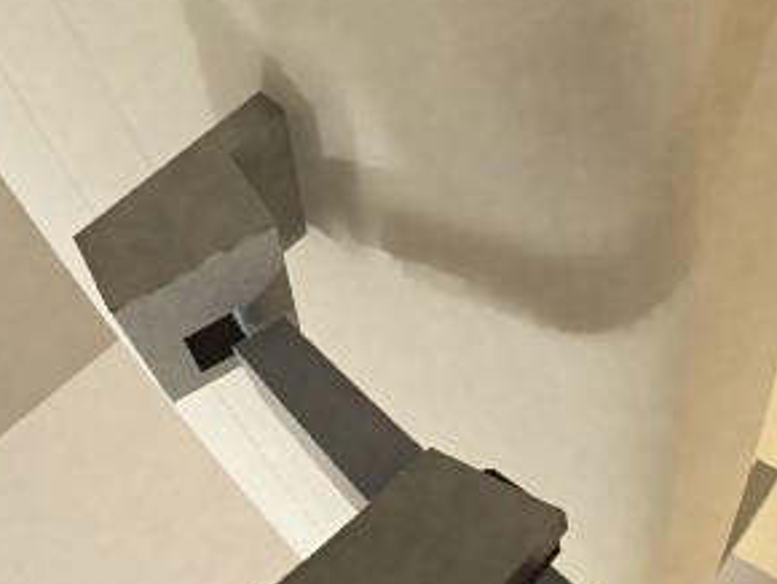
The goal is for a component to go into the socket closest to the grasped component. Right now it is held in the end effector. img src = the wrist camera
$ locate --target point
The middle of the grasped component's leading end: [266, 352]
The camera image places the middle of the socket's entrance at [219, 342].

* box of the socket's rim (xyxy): [182, 308, 252, 373]
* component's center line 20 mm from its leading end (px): [310, 399]
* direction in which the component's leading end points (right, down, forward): [-0.41, -0.23, 0.88]
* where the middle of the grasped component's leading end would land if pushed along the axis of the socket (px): [254, 333]
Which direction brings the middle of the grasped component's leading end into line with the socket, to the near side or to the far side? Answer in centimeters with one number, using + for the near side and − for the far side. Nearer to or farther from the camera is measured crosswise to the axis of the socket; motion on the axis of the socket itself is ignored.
0.51
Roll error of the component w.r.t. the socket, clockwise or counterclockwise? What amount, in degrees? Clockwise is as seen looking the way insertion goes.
0°
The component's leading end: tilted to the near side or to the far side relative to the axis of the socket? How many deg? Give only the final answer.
28° to the far side
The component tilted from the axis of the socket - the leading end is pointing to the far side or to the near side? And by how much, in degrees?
28° to the far side
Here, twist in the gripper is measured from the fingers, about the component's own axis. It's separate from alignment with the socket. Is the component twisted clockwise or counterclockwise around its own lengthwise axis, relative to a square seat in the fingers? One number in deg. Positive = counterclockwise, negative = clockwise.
2
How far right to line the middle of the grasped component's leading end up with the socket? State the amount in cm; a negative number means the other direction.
-0.73
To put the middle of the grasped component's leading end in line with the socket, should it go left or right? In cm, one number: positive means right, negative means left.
-0.73
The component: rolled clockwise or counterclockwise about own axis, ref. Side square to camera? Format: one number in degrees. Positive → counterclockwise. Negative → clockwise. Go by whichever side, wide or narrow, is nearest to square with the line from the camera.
-11
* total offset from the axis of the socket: 0.89 cm
